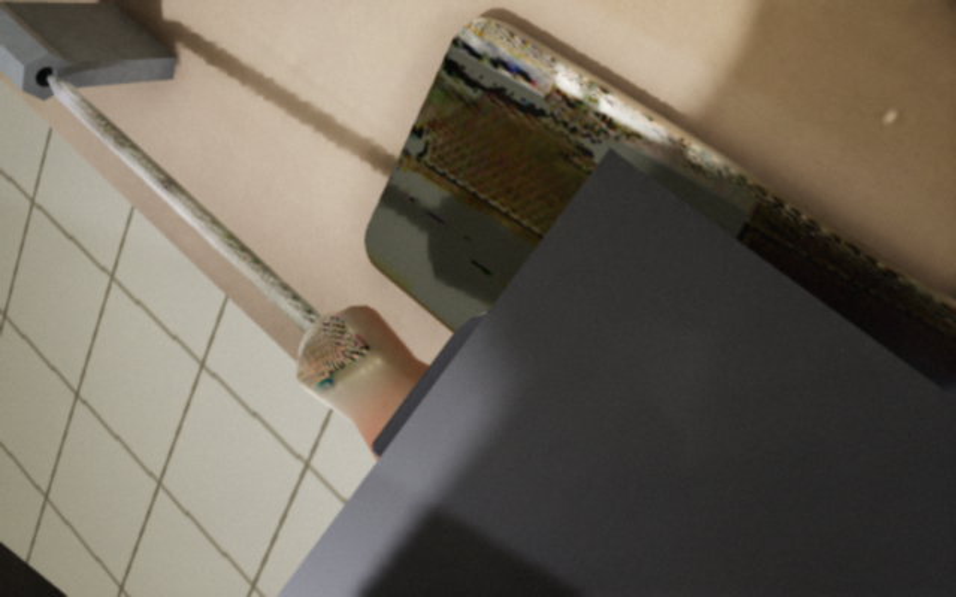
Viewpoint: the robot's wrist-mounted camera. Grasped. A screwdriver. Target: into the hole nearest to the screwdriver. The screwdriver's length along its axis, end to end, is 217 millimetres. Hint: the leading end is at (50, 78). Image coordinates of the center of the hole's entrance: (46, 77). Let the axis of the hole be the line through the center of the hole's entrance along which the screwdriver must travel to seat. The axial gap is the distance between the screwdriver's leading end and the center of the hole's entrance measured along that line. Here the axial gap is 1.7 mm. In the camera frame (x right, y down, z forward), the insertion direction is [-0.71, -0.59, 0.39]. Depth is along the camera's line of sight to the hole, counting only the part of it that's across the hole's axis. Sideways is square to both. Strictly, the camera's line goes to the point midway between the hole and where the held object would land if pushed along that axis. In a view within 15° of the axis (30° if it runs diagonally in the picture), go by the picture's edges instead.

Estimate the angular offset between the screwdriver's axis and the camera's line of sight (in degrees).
34°

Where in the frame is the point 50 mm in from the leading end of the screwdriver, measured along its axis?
(141, 162)

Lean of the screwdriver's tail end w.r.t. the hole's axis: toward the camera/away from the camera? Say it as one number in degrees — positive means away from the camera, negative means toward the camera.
-6

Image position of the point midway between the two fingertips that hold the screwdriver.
(572, 551)

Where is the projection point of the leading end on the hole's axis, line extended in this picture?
(49, 80)
